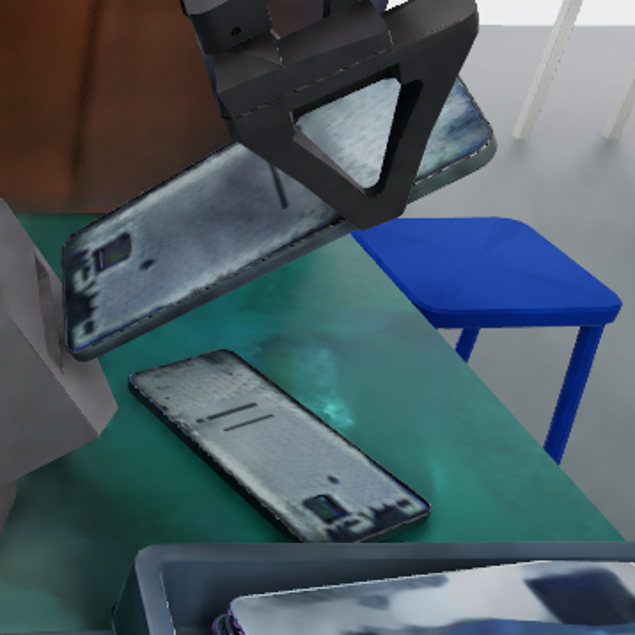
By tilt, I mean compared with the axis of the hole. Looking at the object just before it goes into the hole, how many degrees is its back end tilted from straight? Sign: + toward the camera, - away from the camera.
+9°

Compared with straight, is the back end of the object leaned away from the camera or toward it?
Toward the camera

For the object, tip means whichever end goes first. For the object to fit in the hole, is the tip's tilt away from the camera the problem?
Yes

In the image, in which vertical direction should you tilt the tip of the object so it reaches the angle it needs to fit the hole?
Down

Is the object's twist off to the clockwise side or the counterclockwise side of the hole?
counterclockwise

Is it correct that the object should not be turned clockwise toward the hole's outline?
No

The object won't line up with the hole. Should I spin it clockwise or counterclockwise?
Spin it 8° clockwise.
